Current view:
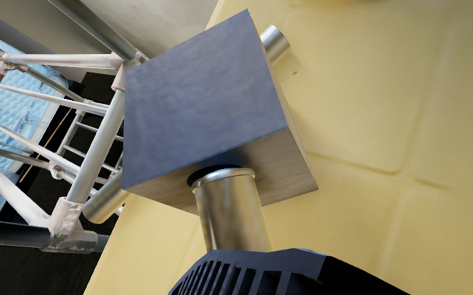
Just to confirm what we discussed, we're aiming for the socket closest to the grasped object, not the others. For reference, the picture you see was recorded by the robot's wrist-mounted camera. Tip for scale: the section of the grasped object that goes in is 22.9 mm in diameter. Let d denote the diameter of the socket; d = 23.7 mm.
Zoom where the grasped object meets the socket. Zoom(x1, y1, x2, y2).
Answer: zoom(150, 80, 340, 270)
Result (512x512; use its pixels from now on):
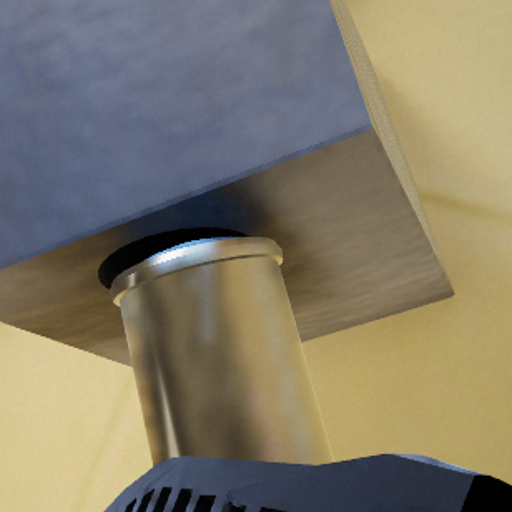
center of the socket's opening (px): x=180, y=265
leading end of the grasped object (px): x=190, y=246
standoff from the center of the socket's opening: 1.7 mm
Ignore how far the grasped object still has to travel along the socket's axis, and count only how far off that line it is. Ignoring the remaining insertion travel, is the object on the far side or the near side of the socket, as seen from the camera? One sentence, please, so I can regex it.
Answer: It is on the near side.
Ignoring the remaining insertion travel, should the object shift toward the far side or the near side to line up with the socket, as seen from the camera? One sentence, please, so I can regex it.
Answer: It should shift toward the far side.
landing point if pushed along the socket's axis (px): x=188, y=235
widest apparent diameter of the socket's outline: 164 px
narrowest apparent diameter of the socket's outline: 65 px
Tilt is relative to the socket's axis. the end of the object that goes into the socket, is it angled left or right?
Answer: left
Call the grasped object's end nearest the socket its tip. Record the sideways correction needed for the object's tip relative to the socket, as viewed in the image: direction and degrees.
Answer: Right, 4.1°
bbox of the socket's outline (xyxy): [98, 227, 260, 297]
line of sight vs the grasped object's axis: 76.3°
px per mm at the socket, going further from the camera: 2.7
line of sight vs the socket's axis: 66.6°
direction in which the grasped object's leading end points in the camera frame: [-0.25, -0.92, 0.31]
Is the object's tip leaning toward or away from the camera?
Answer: It's leaning toward the camera.
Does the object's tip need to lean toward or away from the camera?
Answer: It needs to lean away from the camera.
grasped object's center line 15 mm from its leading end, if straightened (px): x=209, y=356
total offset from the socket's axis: 9.7 mm
